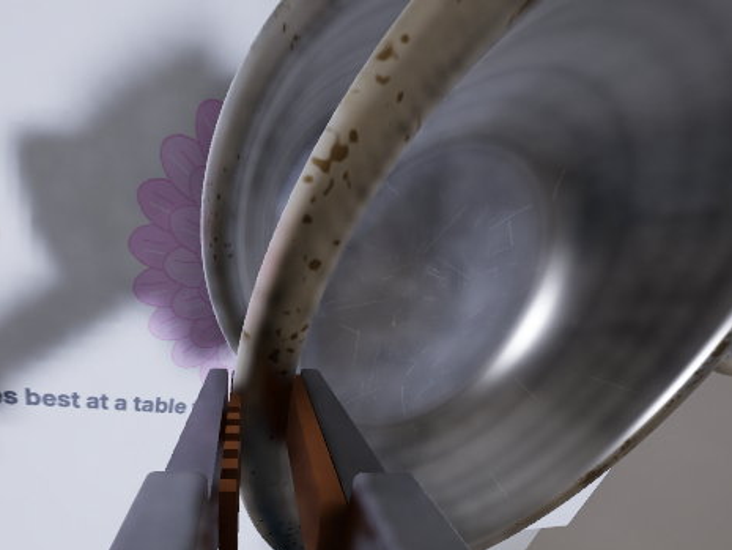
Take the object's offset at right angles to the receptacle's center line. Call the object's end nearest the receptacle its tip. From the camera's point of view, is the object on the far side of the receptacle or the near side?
The near side
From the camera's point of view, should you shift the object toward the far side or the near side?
The far side
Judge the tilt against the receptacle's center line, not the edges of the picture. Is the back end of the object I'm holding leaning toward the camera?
No.
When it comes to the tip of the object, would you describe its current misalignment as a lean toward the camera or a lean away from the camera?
Toward
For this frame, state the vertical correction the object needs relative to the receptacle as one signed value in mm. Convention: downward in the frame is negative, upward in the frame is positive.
+25.4 mm
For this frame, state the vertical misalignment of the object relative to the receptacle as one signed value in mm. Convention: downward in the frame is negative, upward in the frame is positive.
-25.4 mm
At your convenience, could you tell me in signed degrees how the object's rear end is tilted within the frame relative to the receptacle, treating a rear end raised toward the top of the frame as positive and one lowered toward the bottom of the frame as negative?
-2°
